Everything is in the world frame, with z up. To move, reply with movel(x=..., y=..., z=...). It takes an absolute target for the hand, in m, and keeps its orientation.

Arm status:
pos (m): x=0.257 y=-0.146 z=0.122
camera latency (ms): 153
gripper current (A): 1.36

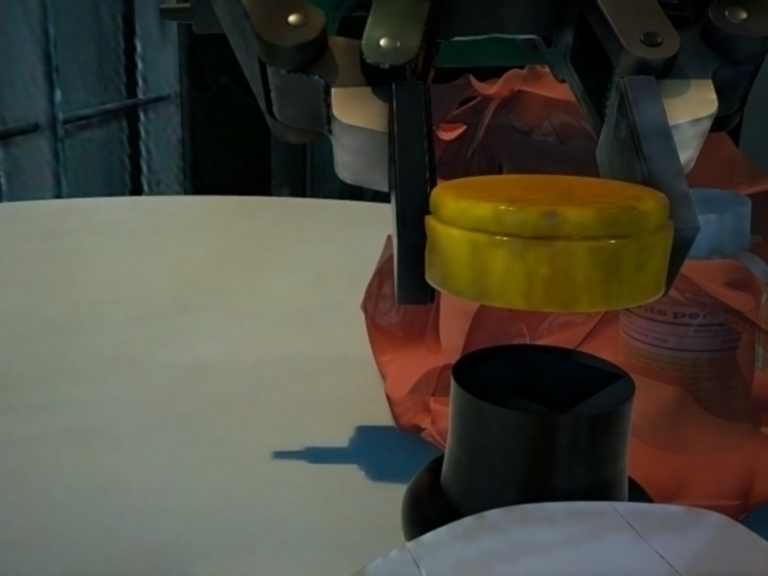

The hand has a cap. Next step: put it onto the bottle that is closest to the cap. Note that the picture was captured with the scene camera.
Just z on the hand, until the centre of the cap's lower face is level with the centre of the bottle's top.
movel(x=0.257, y=-0.146, z=0.105)
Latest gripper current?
1.36 A
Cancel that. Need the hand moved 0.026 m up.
movel(x=0.257, y=-0.146, z=0.148)
